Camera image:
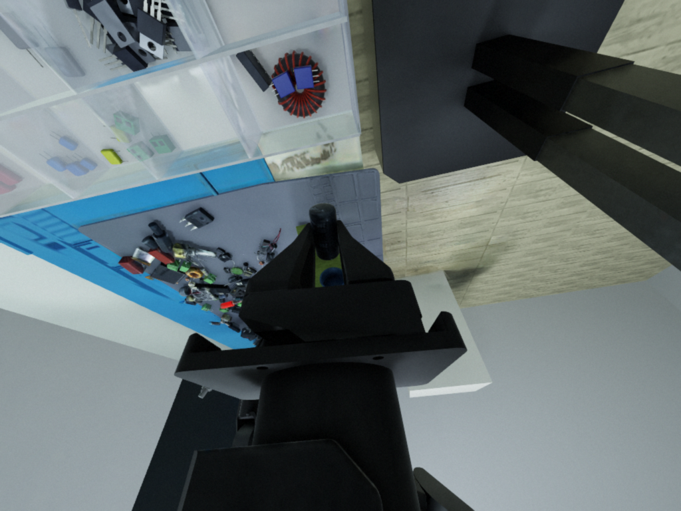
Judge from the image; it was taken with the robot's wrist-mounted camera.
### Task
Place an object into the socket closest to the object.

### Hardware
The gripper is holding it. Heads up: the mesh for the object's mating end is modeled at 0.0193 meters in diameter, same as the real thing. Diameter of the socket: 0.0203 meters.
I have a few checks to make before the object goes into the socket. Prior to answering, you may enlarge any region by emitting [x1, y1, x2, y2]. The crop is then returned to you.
[270, 190, 420, 340]
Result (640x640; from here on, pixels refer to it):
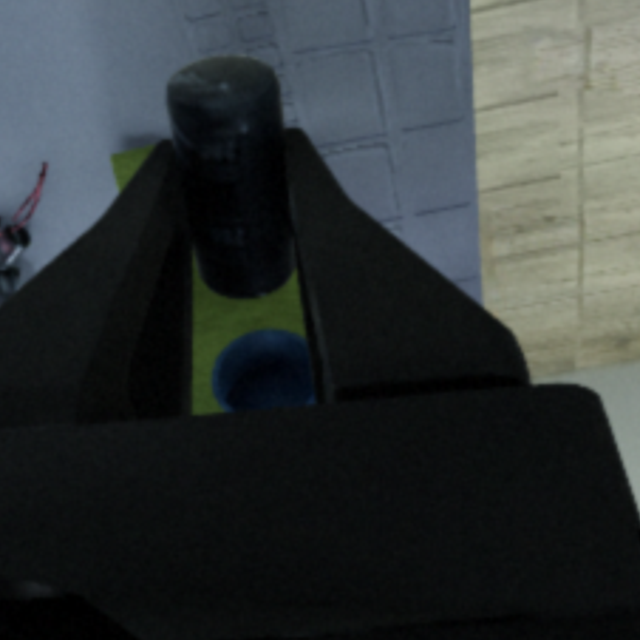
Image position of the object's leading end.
[249, 270]
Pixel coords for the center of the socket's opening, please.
[267, 375]
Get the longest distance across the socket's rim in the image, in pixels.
101
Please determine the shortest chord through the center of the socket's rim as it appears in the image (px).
86
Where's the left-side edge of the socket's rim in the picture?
[217, 383]
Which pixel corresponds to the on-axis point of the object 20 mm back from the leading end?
[235, 183]
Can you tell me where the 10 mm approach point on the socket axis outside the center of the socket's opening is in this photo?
[263, 346]
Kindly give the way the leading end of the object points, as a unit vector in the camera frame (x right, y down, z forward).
[0.08, 0.76, 0.64]
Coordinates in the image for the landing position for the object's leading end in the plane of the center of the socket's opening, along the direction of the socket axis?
[258, 333]
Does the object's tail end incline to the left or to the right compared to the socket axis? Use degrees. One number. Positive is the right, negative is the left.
-0.2
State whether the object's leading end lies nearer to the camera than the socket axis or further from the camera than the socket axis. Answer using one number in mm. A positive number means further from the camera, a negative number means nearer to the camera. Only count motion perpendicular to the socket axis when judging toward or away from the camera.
+10.6
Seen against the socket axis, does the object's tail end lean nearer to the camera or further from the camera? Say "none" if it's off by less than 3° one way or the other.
Further
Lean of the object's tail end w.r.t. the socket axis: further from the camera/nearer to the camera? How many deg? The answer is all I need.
10.9° further
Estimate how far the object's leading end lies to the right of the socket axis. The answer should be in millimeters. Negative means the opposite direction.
-0.6
